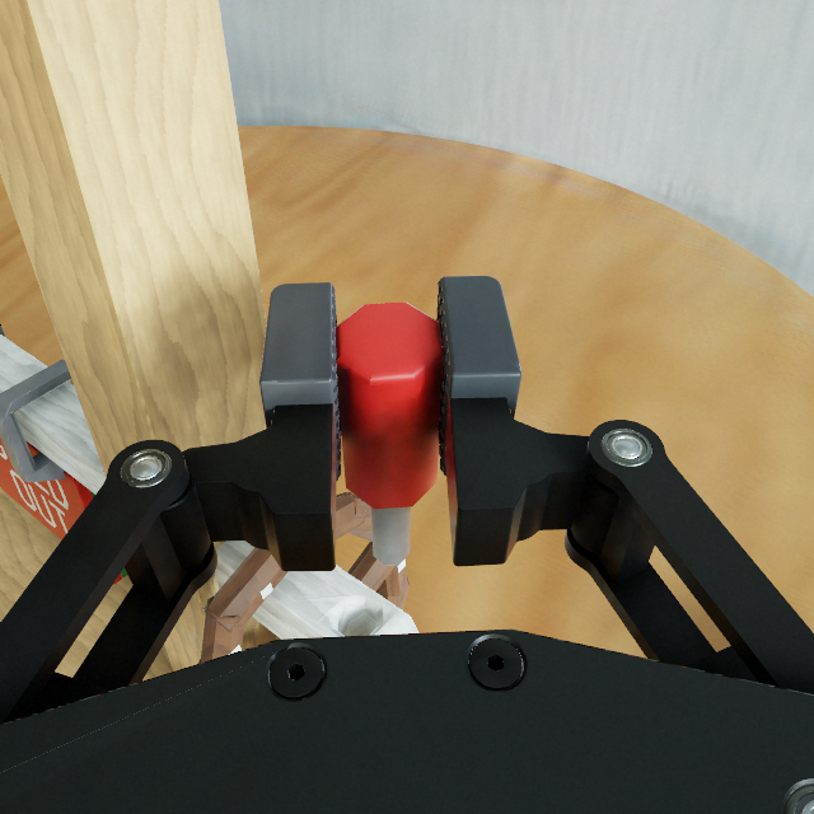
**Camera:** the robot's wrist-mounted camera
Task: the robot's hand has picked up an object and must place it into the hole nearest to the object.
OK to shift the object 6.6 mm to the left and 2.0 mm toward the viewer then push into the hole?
No. Swing the object's top 11° away from the viewer, pivoting on its lower end. Then make that move, and push it straight in.

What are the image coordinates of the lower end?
[391, 559]

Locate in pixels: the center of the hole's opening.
[356, 617]

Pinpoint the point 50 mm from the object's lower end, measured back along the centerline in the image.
[389, 369]

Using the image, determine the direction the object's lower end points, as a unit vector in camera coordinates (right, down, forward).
[-0.01, 0.61, 0.79]

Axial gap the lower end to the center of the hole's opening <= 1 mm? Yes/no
No

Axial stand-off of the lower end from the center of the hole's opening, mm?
12.9 mm

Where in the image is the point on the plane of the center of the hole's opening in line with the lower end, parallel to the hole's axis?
[393, 605]

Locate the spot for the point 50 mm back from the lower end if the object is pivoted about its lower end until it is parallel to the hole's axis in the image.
[381, 317]
